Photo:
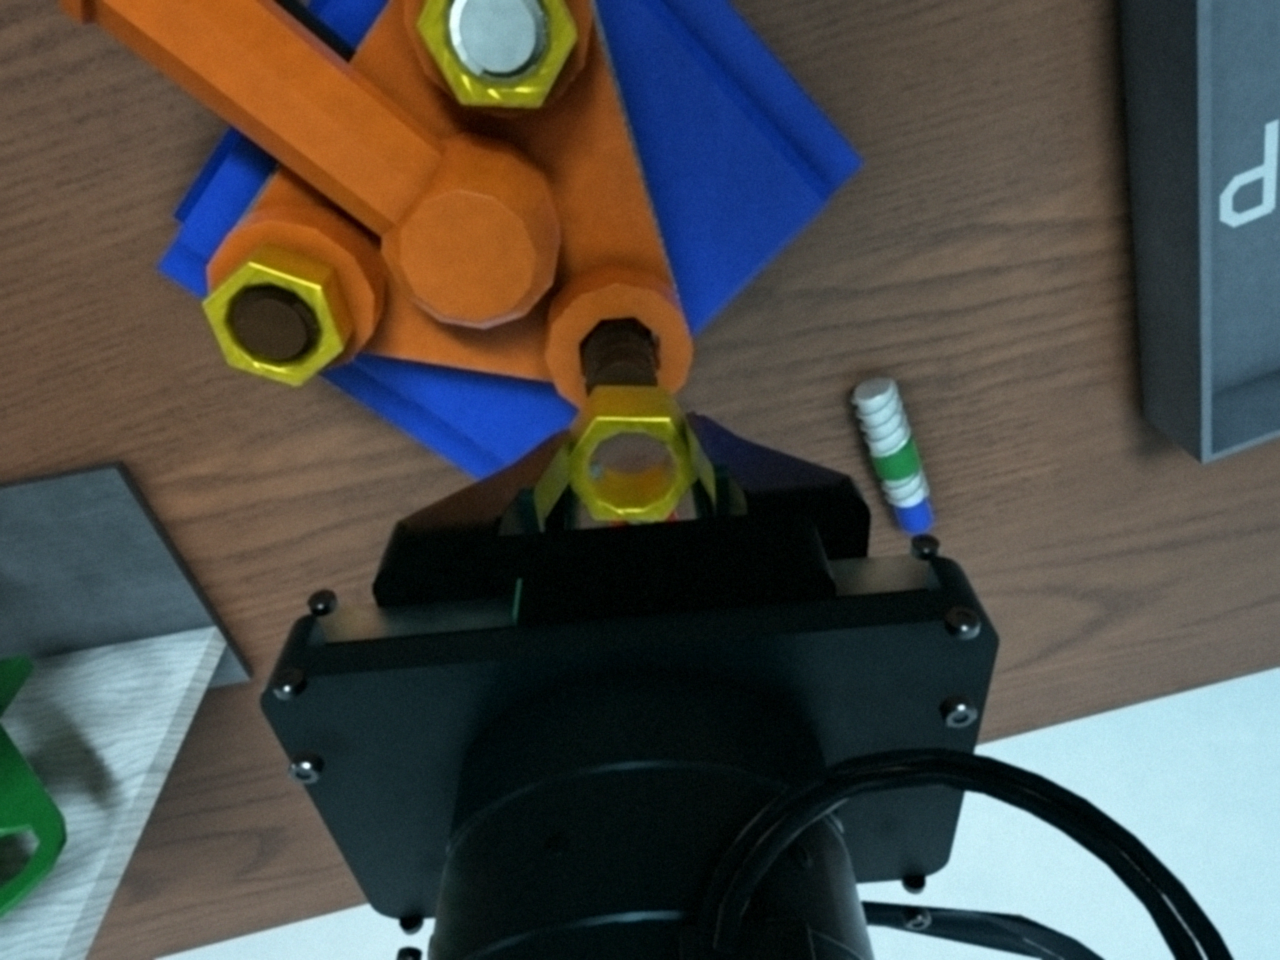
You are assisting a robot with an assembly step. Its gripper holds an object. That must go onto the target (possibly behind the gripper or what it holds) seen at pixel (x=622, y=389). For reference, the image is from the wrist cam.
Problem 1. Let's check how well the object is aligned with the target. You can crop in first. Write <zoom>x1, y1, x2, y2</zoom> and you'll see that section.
<zoom>530, 340, 740, 550</zoom>
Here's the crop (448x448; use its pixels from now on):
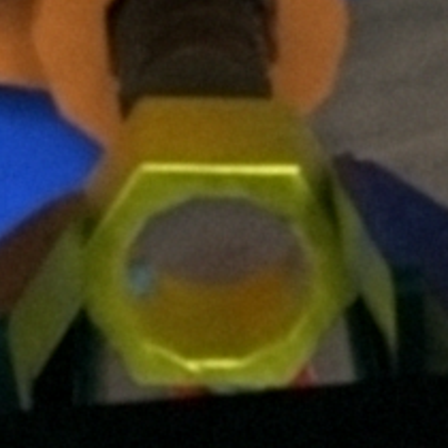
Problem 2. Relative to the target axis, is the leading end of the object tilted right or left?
right
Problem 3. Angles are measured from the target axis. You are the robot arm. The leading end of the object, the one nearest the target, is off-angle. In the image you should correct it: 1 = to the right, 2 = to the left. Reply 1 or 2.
2
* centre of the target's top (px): (197, 105)
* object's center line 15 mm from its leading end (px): (215, 276)
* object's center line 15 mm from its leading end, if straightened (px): (224, 276)
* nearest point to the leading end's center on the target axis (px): (211, 184)
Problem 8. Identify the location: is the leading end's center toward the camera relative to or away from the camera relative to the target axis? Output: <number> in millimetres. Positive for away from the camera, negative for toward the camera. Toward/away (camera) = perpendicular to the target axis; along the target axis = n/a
+3.2
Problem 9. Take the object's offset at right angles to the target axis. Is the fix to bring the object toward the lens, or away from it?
Toward the lens, 3.2 mm.
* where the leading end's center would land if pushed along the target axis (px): (200, 127)
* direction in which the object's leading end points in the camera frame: [-0.03, -0.56, 0.83]
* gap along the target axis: 20.1 mm
